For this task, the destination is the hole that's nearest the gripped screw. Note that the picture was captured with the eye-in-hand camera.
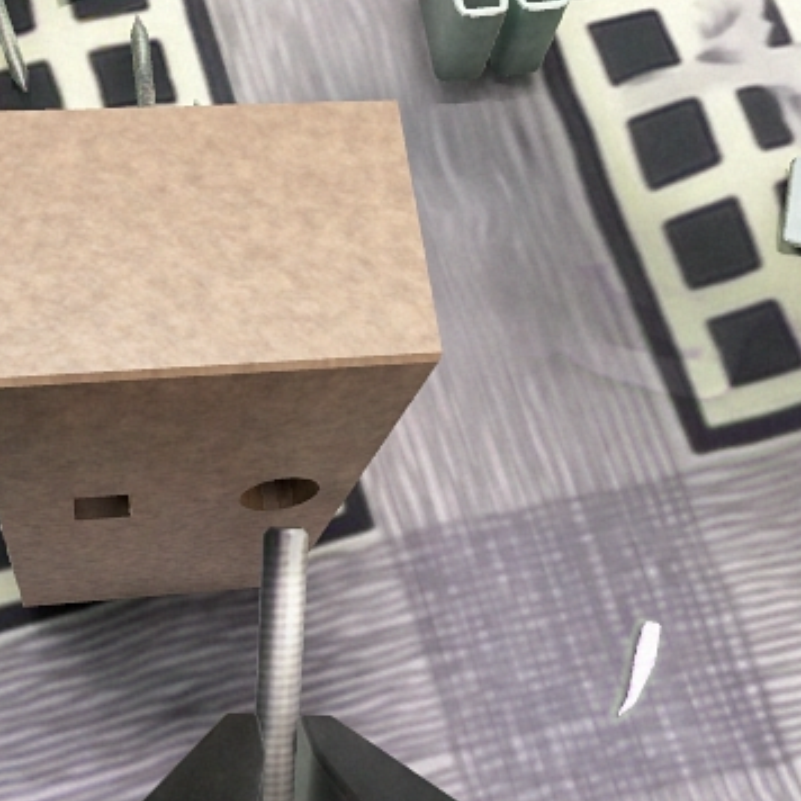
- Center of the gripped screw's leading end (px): (285, 527)
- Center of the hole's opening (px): (279, 494)
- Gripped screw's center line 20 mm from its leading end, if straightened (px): (308, 691)
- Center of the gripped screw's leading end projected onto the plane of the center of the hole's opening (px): (281, 494)
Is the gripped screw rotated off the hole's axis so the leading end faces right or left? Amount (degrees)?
11° right
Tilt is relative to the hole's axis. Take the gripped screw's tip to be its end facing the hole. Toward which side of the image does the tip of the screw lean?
Right
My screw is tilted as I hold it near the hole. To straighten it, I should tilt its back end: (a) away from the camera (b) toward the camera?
b
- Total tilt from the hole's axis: 25°
